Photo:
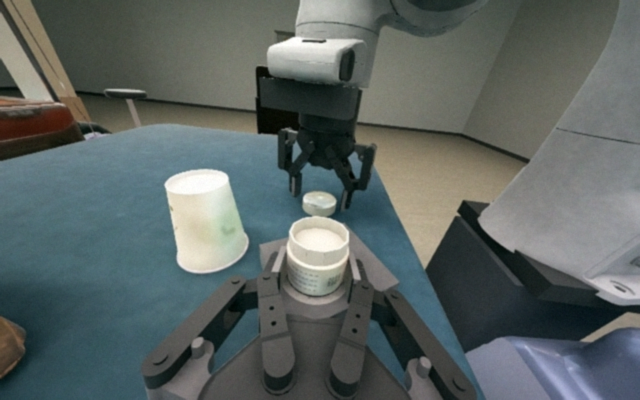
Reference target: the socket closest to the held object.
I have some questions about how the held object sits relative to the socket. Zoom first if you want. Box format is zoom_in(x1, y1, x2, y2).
zoom_in(240, 210, 380, 350)
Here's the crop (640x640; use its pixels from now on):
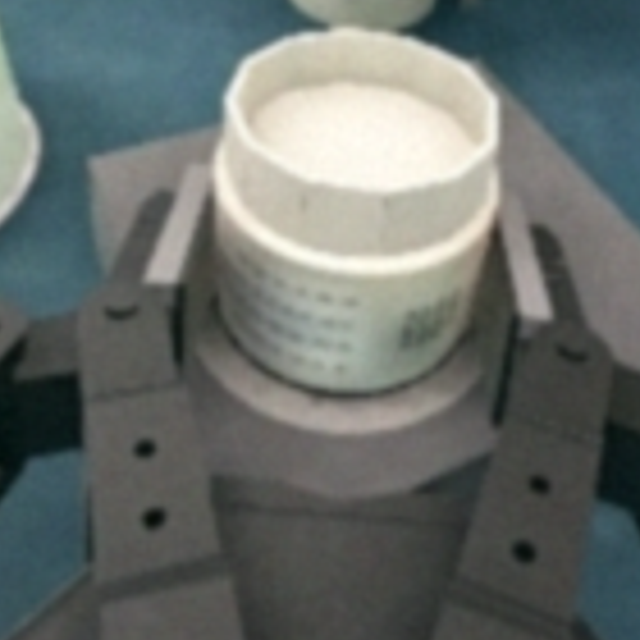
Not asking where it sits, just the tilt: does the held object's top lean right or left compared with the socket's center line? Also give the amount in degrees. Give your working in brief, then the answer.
Bottom at (344, 286)
30 mm back along its center line: (357, 164)
If it were straight, that would be at (358, 175)
The difference has a component of 2.1 px left
At about 5.58 px/mm, that's 2.1 / 5.58 = 0.4 mm
Its top leans asin(0.4 / 30) = 1° that way, so its bottom points right
Answer: Left, 1°
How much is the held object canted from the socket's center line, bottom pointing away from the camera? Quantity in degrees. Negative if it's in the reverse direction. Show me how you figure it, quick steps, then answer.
If it were straight, the held object would be seen about 38° from end-on
It's seen about 44° from end-on
Its top leans 44 - 38 = 6° away from the camera, so its bottom points toward the camera
Answer: -6
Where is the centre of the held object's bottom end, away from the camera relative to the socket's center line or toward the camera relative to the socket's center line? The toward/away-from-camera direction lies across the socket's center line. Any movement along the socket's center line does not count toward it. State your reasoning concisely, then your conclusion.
Bottom at (344, 286), socket at (344, 272)
Gap along the axis ≈ 2.9 mm
Pushed straight in, it lands at (342, 296)
Its miss has a component of 23.4 px toward the camera
Scale that way ≈ 4.19 px/mm
Offset = 23.4 / 4.19 = 5.6 mm
Answer: Toward
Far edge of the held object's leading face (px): (354, 202)
